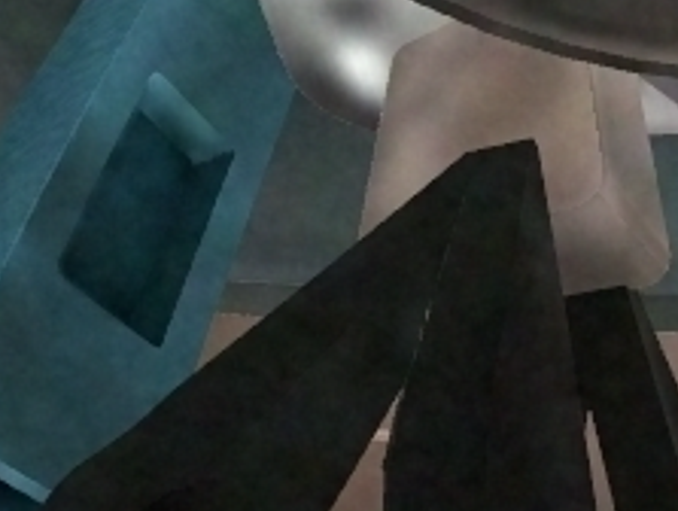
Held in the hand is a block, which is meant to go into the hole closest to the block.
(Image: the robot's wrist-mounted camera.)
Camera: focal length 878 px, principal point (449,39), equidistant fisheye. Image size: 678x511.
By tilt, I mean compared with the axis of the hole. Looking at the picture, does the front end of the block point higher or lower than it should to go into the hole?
lower

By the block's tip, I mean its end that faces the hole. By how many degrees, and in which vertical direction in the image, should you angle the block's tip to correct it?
3.6° up

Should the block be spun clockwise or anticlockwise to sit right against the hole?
clockwise

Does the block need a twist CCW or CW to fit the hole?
It needs a 2.4° twist CW.

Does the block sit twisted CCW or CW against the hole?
It sits twisted 2.4° CCW.

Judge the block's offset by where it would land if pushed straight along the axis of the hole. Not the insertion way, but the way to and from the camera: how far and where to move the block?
12.4 mm closer to the camera

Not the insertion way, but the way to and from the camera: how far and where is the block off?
12.4 mm too far from the camera

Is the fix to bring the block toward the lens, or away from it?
Toward the lens, 12.4 mm.

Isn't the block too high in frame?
No
